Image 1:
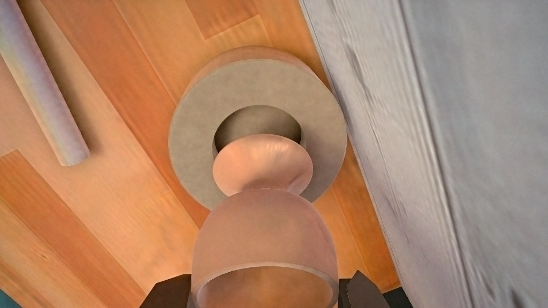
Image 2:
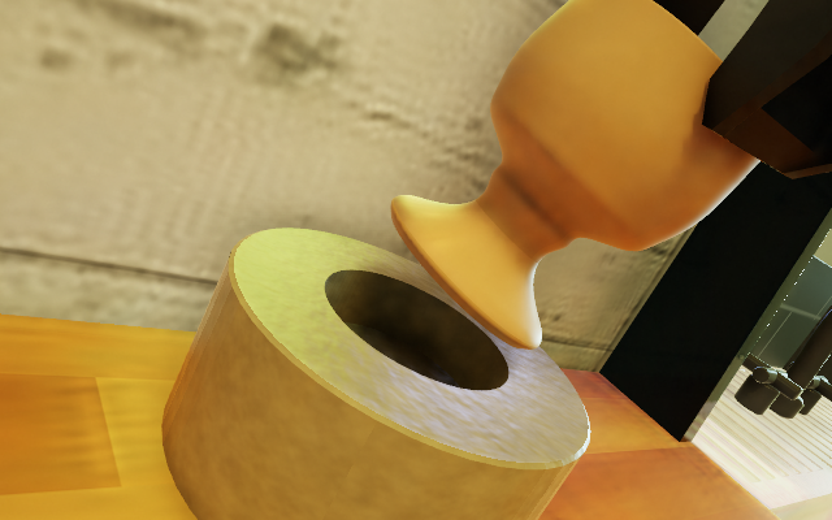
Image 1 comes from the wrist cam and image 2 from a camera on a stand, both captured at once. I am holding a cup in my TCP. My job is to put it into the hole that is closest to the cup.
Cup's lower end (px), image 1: (263, 169)
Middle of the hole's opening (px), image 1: (259, 149)
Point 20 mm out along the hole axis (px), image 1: (262, 170)
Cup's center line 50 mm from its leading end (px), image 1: (265, 277)
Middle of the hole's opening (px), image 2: (418, 324)
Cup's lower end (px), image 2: (459, 276)
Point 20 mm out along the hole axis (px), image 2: (462, 244)
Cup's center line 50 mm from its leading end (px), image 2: (641, 100)
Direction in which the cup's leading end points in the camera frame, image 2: [-0.69, 0.69, 0.22]
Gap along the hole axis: 13.1 mm
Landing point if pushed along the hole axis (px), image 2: (431, 327)
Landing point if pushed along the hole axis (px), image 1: (261, 156)
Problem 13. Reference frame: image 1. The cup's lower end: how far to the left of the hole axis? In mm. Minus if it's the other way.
-0.3
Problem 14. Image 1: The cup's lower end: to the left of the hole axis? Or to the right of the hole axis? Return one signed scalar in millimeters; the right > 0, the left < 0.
0.3
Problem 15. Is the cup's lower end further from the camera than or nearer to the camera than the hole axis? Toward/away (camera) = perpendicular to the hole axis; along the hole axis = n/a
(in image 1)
Further
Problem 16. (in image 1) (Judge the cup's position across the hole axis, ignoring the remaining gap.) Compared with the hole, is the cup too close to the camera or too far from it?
Too far
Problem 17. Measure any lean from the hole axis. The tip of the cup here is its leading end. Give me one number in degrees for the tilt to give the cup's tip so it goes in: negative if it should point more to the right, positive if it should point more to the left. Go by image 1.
+5°
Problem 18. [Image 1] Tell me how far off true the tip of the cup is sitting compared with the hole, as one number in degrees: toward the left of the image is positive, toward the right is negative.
-5°
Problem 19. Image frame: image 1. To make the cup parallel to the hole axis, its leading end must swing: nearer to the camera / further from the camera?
Further
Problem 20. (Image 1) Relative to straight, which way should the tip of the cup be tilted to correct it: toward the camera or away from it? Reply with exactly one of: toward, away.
away
